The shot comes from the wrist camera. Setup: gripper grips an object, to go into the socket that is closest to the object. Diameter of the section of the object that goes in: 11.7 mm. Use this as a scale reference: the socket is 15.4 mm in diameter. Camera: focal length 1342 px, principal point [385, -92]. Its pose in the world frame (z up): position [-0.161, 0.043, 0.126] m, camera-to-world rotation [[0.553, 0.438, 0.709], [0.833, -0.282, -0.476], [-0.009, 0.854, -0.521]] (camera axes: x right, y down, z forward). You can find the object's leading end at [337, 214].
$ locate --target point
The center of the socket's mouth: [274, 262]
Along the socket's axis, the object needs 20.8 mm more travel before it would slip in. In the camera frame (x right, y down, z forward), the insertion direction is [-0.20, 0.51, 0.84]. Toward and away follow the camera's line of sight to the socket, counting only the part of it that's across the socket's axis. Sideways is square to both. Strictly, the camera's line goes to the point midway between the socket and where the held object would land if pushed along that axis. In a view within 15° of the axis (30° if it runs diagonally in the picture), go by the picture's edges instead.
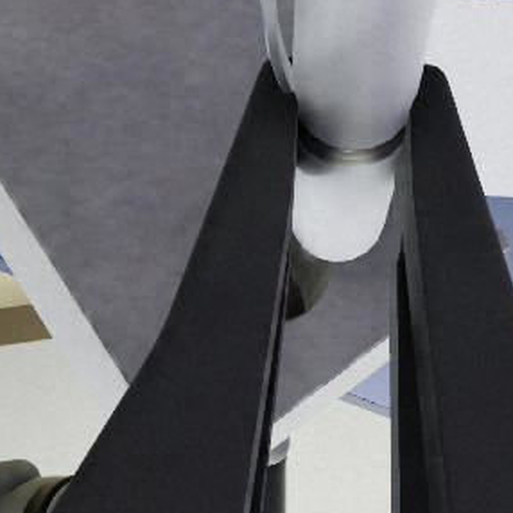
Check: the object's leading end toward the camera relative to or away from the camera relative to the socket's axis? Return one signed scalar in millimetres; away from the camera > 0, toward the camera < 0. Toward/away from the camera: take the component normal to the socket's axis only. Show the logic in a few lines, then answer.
Leading end at [337, 214], socket at [274, 262]
Gap along the axis ≈ 20.8 mm
Pushed straight in, it lands at [311, 263]
Its miss has a component of 15.4 px away from the camera
Scale that way ≈ 7.43 px/mm
Offset = 15.4 / 7.43 = 2.1 mm
Final answer: +2.1

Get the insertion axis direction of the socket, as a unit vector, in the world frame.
[0.71, -0.71, 0.00]

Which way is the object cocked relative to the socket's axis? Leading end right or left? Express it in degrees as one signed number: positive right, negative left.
+6

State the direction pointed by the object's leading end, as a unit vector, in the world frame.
[0.80, -0.60, -0.05]

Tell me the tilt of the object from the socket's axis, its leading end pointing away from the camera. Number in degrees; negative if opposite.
+6

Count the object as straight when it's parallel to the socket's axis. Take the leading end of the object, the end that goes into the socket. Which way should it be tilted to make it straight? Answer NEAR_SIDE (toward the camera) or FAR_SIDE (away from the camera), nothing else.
NEAR_SIDE

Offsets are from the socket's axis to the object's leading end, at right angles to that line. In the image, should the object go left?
Yes

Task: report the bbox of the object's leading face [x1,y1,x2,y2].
[290, 167, 384, 261]

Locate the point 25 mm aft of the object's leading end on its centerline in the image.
[344, 147]

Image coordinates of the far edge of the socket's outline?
[300, 212]

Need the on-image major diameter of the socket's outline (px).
117

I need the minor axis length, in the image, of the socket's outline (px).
113

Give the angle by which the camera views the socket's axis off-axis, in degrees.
18

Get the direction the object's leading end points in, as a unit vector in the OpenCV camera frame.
[-0.06, 0.47, 0.88]
